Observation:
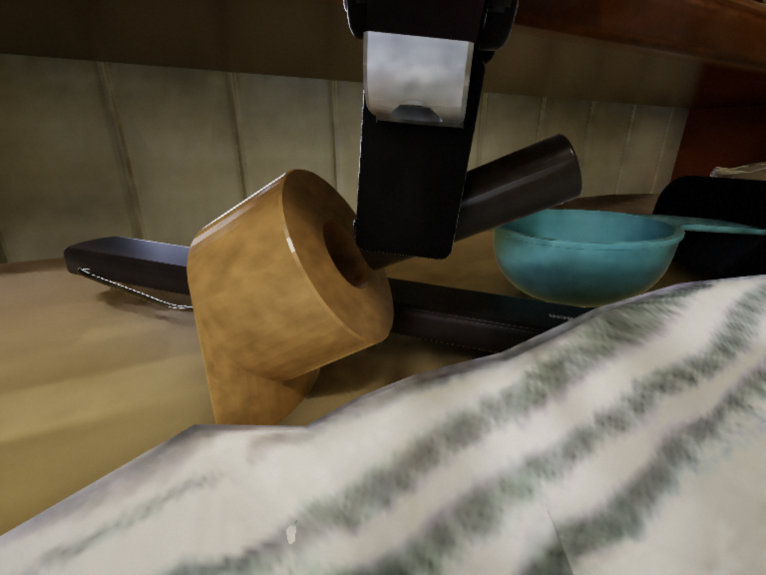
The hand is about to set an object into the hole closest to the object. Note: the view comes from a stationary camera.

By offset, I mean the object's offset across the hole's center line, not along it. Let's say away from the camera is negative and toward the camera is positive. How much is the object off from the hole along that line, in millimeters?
-7 mm
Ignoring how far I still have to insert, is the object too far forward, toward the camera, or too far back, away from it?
It's too far back.
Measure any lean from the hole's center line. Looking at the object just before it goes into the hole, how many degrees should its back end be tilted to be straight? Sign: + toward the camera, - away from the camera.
+3°
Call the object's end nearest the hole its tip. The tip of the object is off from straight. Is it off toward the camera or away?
toward
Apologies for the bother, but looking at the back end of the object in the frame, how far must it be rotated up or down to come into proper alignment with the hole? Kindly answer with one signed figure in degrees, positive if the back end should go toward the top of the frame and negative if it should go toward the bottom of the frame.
+6°
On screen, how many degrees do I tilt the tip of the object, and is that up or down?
6°, down
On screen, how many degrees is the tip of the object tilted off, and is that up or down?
6°, up
